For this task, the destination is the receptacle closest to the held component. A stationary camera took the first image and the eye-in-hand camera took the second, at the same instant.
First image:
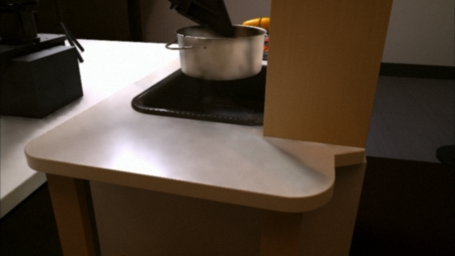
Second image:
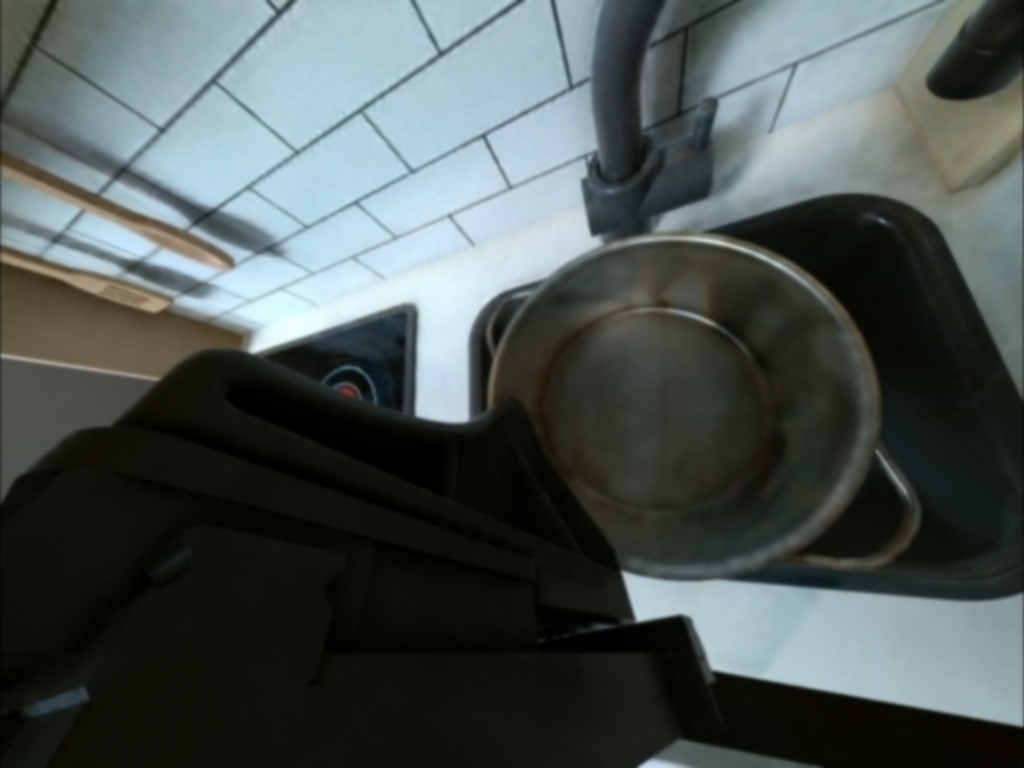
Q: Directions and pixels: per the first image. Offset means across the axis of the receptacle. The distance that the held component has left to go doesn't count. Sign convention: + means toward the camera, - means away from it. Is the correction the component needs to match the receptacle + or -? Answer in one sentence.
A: The correction is +.

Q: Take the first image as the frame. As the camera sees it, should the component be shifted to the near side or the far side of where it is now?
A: the near side

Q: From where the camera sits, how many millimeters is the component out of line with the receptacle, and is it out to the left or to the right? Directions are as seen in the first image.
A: 6 mm, to the left

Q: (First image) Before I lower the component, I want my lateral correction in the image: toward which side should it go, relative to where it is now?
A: The right.
